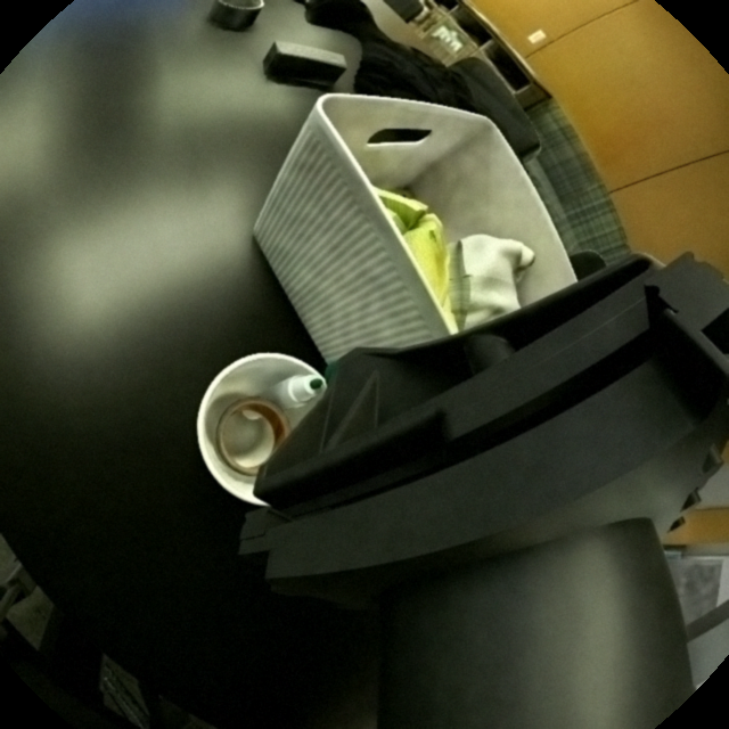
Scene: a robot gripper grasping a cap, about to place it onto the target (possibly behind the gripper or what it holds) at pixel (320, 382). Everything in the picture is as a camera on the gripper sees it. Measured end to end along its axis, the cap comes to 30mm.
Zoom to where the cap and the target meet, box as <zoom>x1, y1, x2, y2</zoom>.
<zoom>270, 320, 390, 440</zoom>
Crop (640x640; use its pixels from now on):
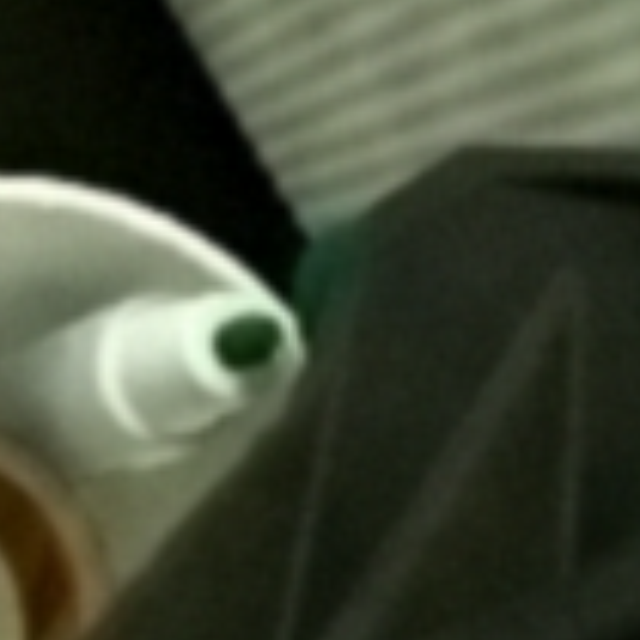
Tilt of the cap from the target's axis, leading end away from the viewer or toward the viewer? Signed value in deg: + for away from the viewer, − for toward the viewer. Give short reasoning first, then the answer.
If it were straight, the cap would be seen about 31° from end-on
It's seen about 40° from end-on
Its rear end leans 40 - 31 = 9° away from the viewer, so its leading end points toward the viewer
=> -9
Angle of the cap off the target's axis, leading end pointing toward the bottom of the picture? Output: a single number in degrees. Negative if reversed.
0
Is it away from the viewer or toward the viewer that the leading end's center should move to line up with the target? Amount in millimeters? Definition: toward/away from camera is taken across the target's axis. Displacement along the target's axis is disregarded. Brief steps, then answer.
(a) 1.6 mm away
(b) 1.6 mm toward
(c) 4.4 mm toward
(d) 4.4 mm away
Leading end at [363, 310], target at [269, 333]
Gap along the axis ≈ 10.6 mm
Pushed straight on, it lands at [307, 322]
Its miss has a component of 39.7 px away from the viewer
Scale that way ≈ 9.11 px/mm
Offset = 39.7 / 9.11 = 4.4 mm
=> c
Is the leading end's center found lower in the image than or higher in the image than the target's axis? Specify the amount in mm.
higher, 0.3 mm
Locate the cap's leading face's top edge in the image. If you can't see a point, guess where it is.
[342, 219]
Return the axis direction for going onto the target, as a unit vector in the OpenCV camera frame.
[-0.58, 0.15, 0.80]
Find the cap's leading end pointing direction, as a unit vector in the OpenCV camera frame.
[-0.69, 0.18, 0.70]
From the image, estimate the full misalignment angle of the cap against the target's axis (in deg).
9°
